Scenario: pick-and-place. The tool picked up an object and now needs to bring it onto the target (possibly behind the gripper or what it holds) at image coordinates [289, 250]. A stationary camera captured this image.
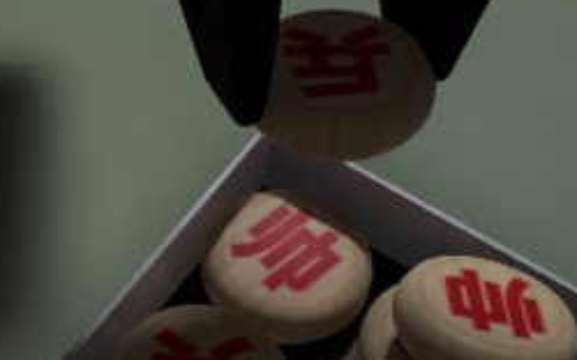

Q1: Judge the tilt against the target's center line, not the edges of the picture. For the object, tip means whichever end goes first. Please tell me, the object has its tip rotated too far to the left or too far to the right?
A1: Too far to the right.

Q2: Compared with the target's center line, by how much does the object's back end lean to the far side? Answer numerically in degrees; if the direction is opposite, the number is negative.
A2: 8

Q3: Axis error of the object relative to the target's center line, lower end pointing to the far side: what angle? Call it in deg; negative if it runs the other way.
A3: -8
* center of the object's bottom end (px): (334, 105)
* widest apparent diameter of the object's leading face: 184 px
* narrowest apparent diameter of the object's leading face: 120 px
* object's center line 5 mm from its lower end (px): (336, 77)
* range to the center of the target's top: 23.5 cm
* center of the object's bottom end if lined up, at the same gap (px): (316, 105)
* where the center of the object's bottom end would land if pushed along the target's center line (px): (305, 250)
